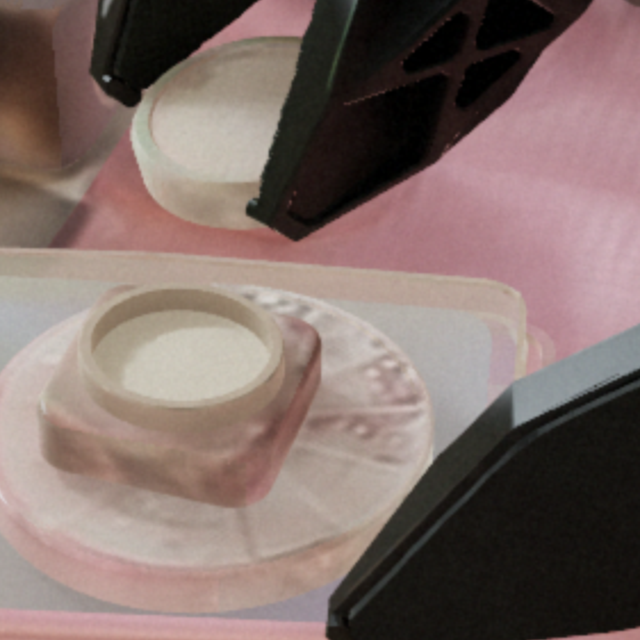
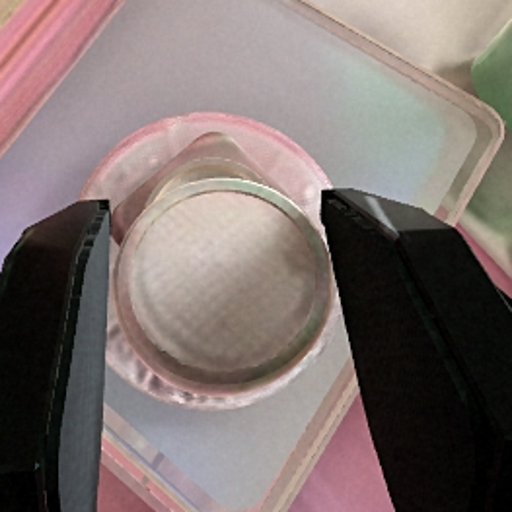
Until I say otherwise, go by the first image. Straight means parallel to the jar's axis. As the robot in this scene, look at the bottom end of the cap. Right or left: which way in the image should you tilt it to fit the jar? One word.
left
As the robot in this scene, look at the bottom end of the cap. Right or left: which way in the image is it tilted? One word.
right
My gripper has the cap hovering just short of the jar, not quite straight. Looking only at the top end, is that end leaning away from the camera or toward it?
Toward the camera.
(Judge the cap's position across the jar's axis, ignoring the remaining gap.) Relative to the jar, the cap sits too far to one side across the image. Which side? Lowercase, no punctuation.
right
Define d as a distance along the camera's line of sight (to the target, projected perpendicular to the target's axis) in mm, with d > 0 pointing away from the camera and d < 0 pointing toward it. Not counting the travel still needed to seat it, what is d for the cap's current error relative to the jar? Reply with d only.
7.8
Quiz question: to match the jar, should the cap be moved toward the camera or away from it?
Toward it
